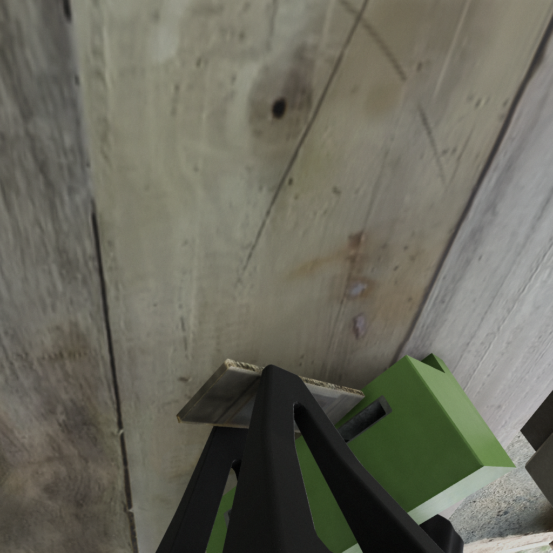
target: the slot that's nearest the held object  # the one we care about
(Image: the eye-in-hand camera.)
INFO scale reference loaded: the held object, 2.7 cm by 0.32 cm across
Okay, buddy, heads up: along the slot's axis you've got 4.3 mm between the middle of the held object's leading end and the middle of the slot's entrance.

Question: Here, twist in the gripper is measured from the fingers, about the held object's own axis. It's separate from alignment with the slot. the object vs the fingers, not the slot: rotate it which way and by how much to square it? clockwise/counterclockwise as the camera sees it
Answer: clockwise, 9°
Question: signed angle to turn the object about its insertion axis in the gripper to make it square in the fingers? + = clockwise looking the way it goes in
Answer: +9°
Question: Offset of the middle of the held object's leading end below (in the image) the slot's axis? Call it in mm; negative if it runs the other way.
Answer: -4.5
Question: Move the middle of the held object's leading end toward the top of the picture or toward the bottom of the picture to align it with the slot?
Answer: down
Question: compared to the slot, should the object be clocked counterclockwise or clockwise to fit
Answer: clockwise
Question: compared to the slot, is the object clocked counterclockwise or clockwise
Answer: counterclockwise
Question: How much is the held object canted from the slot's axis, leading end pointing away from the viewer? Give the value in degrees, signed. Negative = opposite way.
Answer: 1
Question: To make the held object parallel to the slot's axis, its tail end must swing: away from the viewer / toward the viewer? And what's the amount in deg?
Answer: away, 1 degree
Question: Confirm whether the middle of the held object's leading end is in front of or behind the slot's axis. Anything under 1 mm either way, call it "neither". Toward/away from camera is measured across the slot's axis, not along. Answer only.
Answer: behind
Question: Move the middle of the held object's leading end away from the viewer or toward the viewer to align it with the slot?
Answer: toward
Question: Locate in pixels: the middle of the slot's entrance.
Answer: (356, 426)
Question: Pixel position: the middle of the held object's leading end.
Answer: (342, 412)
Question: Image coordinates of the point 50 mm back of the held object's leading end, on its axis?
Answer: (270, 401)
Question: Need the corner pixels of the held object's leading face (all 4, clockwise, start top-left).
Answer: (321, 428), (361, 390), (365, 396), (324, 434)
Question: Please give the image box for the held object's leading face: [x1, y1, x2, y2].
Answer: [321, 390, 365, 434]
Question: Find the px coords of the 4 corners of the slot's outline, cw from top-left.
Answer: (328, 437), (378, 399), (386, 413), (334, 451)
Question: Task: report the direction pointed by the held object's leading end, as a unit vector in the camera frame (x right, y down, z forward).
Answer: [0.64, 0.32, 0.70]
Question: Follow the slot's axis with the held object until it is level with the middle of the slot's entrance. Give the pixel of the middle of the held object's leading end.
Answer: (348, 413)
